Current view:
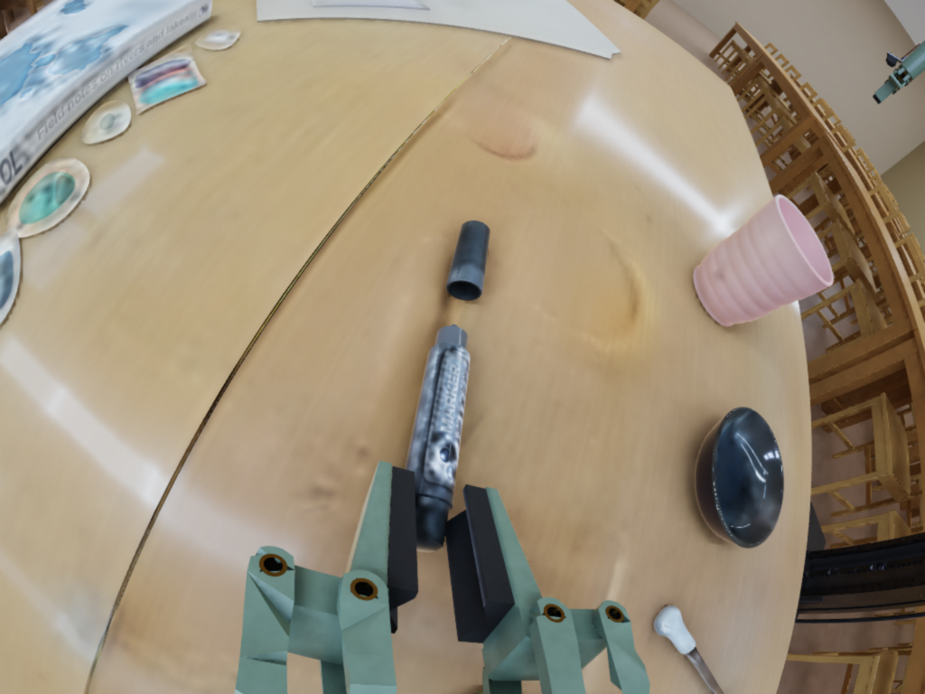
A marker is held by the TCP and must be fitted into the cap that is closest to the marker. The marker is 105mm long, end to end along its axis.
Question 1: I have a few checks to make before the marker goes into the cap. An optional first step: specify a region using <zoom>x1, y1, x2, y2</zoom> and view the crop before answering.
<zoom>380, 240, 560, 420</zoom>
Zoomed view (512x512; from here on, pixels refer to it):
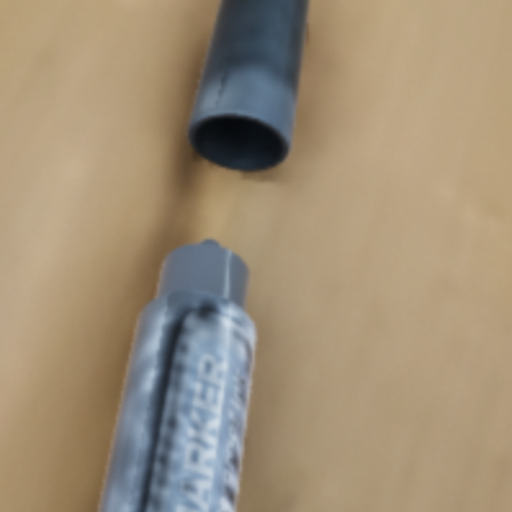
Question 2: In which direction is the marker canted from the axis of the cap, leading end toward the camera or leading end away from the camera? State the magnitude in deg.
Away, 15°
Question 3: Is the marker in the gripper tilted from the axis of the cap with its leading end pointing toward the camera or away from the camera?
Away
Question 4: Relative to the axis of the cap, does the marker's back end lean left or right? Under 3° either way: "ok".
ok
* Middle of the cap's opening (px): (238, 143)
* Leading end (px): (210, 242)
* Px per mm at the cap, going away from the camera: 3.1
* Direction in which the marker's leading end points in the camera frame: [0.10, -0.75, 0.65]
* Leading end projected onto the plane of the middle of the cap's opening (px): (231, 136)
